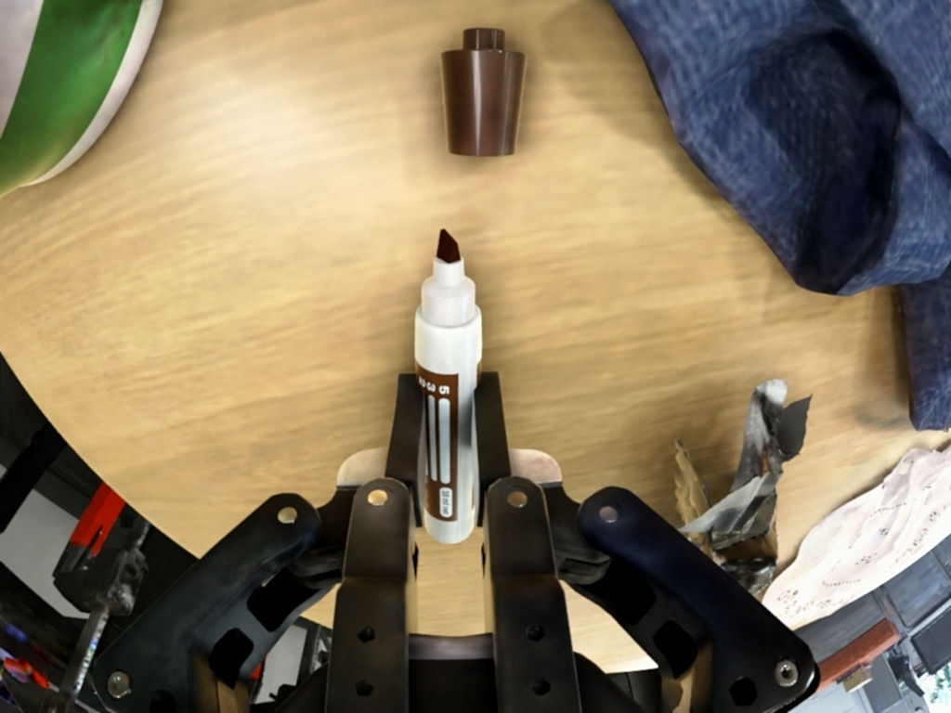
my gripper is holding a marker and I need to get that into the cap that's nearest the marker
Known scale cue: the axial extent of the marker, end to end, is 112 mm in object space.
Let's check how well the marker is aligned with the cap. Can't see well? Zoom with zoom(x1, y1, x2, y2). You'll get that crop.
zoom(350, 110, 610, 370)
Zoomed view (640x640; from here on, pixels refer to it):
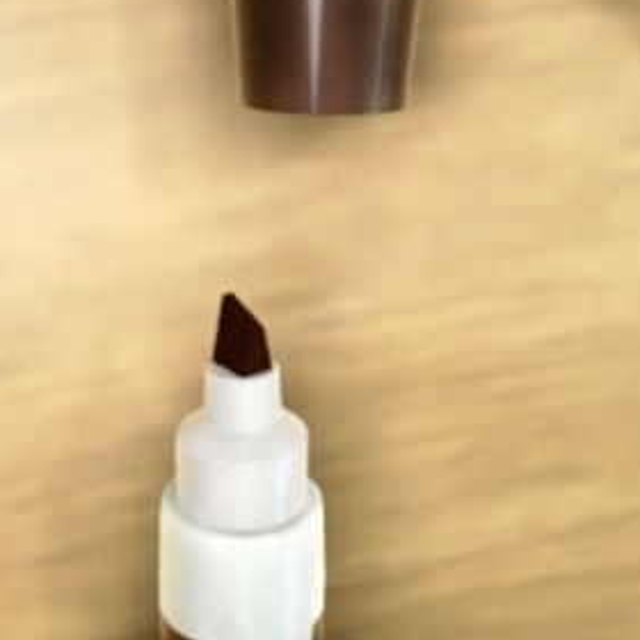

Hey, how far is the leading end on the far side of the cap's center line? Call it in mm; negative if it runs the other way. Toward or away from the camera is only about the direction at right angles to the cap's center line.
-9

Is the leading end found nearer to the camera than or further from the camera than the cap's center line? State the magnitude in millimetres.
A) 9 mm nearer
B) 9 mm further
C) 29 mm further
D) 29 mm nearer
A

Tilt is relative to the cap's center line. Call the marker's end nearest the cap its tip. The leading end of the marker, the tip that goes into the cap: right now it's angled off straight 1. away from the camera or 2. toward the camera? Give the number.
2
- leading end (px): [239, 298]
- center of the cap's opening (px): [323, 105]
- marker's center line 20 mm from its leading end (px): [238, 488]
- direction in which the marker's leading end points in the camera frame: [0.04, -0.80, -0.60]
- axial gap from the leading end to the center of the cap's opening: 17 mm
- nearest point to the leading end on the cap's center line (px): [319, 273]
